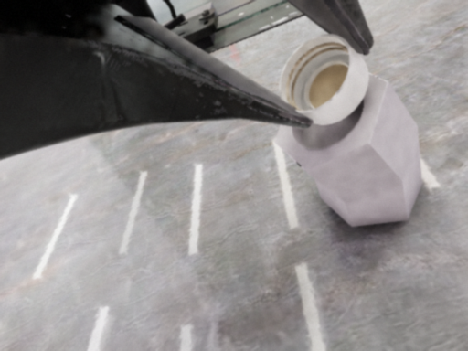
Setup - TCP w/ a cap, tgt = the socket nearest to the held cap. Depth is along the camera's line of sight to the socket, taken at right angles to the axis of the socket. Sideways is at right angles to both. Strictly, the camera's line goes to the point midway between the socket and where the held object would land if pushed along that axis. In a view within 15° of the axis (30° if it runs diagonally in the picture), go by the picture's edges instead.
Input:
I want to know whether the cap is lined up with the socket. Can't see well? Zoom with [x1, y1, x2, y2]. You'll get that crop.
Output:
[250, 20, 460, 230]
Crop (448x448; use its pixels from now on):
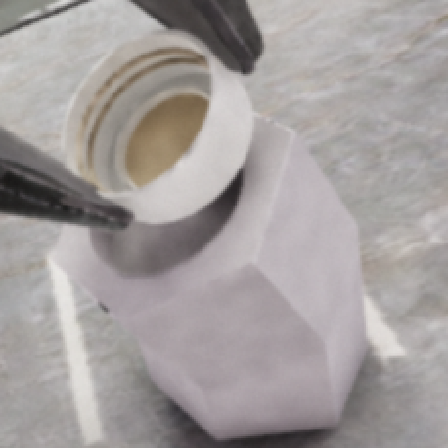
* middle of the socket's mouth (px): (160, 200)
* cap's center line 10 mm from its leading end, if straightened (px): (147, 114)
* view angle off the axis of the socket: 45 deg
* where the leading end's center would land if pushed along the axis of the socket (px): (187, 161)

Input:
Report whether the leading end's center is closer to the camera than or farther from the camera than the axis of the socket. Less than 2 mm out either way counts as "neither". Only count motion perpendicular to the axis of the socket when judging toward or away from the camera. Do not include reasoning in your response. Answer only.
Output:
farther
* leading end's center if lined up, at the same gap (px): (148, 187)
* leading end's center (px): (175, 147)

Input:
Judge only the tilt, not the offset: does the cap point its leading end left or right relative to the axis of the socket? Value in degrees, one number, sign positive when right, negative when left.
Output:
7

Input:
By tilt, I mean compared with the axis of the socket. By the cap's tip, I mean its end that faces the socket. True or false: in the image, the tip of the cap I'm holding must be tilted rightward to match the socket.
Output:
False
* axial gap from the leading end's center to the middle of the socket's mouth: 4.4 mm

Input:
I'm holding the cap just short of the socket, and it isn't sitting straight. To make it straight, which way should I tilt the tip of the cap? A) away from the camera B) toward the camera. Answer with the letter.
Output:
B
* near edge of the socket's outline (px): (202, 249)
